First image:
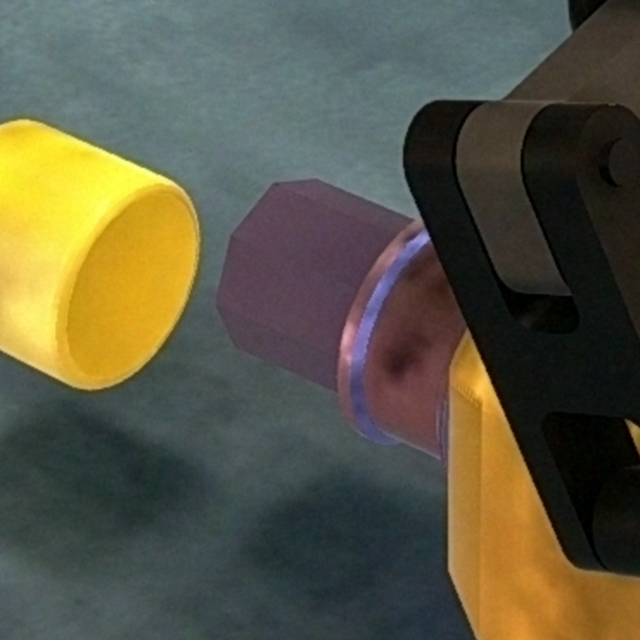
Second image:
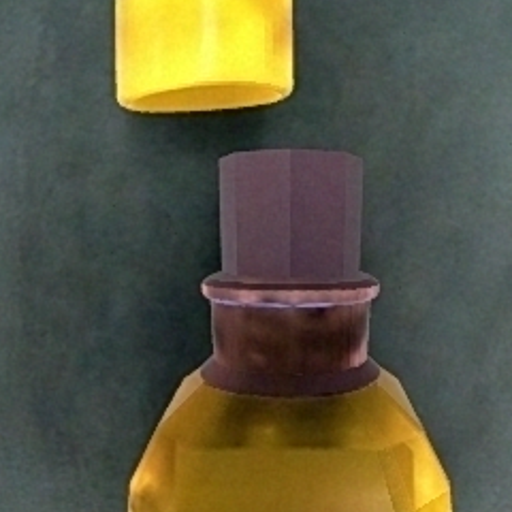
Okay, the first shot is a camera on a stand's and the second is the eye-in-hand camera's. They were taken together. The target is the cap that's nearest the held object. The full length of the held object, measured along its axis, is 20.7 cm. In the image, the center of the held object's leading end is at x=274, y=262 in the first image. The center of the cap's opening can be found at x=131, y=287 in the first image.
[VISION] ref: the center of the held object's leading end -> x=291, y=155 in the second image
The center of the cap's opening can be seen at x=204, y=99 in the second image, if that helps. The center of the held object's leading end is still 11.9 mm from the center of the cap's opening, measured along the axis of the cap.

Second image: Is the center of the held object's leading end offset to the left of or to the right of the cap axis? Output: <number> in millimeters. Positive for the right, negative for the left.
+14
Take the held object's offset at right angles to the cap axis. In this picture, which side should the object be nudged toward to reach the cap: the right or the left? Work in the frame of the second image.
It should be nudged toward the left.
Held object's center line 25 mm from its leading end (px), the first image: x=424, y=329
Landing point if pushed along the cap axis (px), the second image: x=291, y=93
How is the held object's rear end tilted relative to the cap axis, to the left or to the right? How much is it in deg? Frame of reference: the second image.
0°
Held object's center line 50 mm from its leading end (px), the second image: x=290, y=409
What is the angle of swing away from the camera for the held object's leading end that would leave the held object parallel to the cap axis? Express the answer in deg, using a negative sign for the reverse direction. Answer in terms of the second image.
-1
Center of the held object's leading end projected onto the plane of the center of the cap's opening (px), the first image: x=204, y=229
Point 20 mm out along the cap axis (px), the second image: x=207, y=201
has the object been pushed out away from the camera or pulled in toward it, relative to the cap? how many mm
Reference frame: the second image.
pulled in toward the camera, 3 mm
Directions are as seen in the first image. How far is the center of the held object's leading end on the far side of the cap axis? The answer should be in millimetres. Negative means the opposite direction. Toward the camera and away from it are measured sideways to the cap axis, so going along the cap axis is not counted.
+10
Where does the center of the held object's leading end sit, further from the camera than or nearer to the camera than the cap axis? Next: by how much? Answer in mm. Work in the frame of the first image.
Further, 10 mm
